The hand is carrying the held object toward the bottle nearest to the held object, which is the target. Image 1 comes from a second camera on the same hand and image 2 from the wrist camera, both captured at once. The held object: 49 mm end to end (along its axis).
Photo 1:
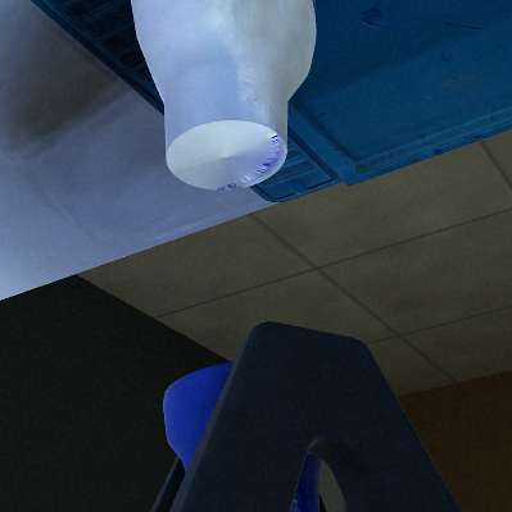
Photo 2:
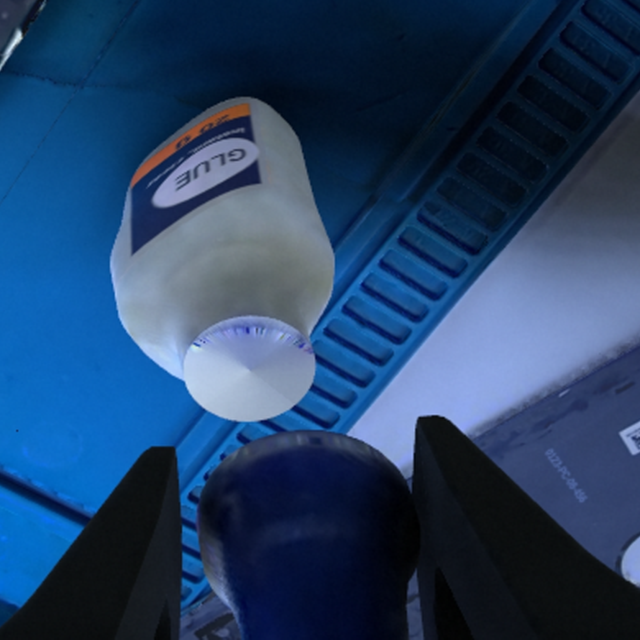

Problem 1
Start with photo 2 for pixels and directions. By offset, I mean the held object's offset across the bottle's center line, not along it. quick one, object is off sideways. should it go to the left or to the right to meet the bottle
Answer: to the left
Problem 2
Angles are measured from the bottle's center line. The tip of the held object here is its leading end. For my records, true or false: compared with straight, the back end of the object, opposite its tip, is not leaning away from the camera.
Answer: True
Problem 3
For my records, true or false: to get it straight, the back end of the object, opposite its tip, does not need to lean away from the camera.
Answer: False
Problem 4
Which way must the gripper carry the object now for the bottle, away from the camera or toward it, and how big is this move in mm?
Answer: Away from the camera, 3 mm.
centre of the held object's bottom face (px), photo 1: [247, 389]
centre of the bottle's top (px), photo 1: [225, 157]
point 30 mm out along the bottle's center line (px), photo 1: [233, 355]
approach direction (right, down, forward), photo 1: [-0.04, -0.89, 0.45]
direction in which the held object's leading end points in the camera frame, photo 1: [-0.09, -0.90, 0.44]
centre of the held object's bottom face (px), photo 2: [304, 513]
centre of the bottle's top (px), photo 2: [249, 371]
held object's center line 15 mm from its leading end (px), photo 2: [320, 616]
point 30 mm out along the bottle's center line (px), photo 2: [263, 524]
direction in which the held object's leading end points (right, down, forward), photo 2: [-0.08, -0.33, 0.94]
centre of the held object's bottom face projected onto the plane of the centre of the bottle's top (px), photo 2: [279, 347]
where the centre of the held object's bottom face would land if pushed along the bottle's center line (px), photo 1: [237, 177]
